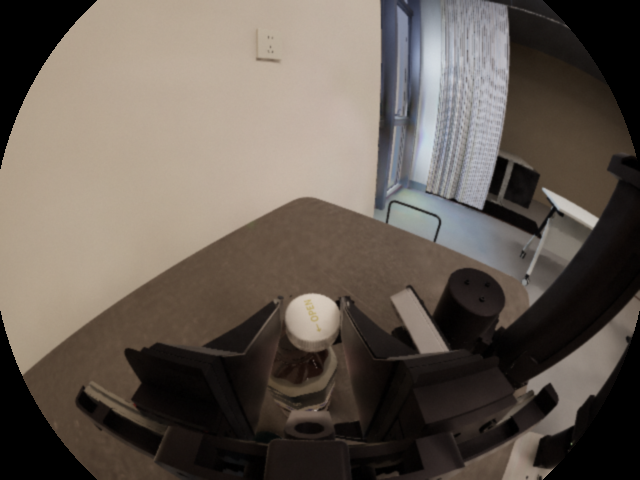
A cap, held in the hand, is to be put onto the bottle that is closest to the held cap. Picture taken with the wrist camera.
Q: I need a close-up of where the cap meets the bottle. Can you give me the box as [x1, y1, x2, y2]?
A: [260, 280, 390, 410]
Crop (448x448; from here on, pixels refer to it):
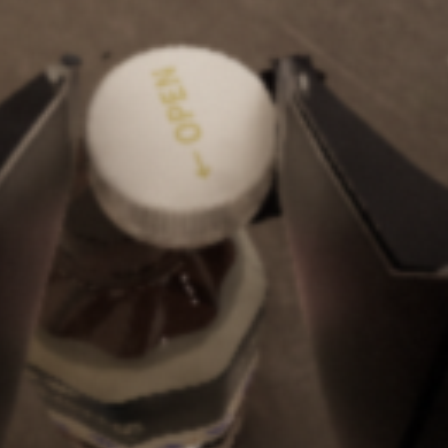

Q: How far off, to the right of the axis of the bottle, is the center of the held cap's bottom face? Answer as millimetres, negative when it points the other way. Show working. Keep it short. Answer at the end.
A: Lower end at (180, 166), bottle at (111, 183)
Gap along the axis ≈ 11.3 mm
Pushed straight on, it lands at (181, 199)
Its miss has a component of 67.9 px to the right
Scale that way ≈ 5.61 px/mm
Offset = 67.9 / 5.61 = 12.1 mm
Answer: 12.1

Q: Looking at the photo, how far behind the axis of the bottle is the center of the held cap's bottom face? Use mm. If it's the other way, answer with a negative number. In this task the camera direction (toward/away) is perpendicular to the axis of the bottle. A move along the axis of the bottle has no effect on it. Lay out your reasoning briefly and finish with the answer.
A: Lower end at (180, 166), bottle at (111, 183)
Gap along the axis ≈ 11.3 mm
Pushed straight on, it lands at (181, 199)
Its miss has a component of 22.0 px toward the viewer
Scale that way ≈ 4.71 px/mm
Offset = 22.0 / 4.71 = 4.7 mm
Answer: -4.7

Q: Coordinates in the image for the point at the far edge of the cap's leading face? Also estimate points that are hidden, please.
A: (171, 92)

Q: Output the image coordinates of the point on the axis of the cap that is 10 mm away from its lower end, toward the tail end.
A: (180, 138)

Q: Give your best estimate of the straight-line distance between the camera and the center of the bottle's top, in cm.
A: 14.4 cm

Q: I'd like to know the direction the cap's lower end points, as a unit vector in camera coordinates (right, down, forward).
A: [-0.03, 0.75, 0.66]

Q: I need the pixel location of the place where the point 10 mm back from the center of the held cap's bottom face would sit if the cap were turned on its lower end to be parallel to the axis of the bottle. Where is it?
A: (179, 133)
